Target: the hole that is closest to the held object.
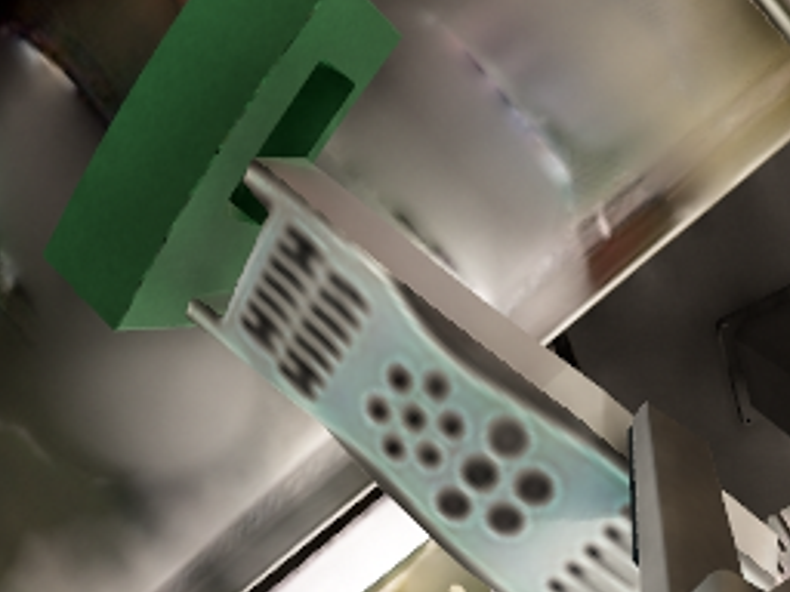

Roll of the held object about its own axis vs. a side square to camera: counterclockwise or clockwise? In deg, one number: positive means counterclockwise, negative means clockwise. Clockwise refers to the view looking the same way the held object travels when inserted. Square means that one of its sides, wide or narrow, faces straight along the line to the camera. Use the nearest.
30
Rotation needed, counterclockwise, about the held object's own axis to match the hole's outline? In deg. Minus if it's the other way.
-15
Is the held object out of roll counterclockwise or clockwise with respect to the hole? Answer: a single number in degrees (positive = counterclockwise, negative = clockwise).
15
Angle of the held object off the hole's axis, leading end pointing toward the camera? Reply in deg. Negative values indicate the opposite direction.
0
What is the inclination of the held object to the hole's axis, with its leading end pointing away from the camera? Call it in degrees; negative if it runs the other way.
0
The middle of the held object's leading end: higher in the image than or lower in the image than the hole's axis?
lower
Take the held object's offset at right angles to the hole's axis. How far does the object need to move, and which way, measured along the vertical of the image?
30 mm toward the top
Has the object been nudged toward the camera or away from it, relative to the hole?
Toward it
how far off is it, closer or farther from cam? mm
closer, 6 mm
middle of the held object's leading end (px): [240, 236]
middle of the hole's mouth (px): [288, 146]
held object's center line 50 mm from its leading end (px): [363, 341]
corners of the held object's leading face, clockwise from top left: [250, 157], [306, 155], [234, 301], [180, 318]
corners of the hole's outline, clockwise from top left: [322, 56], [358, 83], [261, 226], [216, 217]
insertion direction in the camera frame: [-0.79, -0.61, 0.12]
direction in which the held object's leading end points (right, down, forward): [-0.77, -0.62, 0.13]
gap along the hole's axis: 10 mm
